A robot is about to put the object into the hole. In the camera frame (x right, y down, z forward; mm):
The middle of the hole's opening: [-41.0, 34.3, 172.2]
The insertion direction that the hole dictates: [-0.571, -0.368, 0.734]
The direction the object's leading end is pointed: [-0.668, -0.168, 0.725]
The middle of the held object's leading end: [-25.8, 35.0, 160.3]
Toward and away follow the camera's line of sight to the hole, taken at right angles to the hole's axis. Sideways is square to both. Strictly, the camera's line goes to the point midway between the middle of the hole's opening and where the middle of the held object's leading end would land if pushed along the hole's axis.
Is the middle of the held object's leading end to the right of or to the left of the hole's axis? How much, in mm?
Right, 8 mm
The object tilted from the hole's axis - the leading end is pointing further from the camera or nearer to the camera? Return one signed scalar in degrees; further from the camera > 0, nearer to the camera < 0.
6
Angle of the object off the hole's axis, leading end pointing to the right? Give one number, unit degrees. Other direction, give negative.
-11
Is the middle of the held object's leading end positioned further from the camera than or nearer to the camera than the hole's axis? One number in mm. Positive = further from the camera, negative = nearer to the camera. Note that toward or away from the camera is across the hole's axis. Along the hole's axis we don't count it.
-2
